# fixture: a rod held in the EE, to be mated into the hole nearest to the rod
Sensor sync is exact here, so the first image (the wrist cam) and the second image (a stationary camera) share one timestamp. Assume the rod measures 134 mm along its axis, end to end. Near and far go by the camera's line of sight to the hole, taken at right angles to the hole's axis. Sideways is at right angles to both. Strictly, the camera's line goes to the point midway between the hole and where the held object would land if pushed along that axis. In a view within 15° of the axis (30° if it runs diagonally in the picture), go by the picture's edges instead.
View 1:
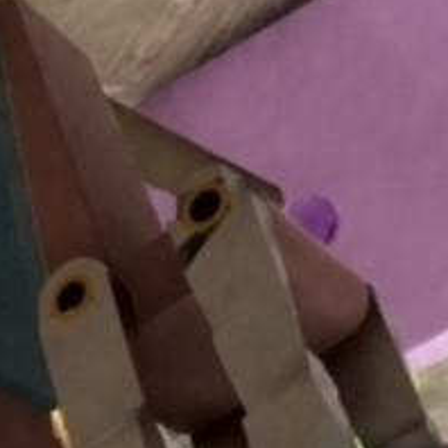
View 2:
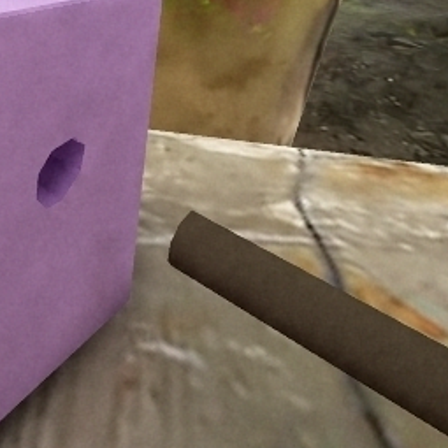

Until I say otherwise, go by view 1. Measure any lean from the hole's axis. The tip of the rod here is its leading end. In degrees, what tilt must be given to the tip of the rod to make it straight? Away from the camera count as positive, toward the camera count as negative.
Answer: +3°
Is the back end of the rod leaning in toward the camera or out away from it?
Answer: away
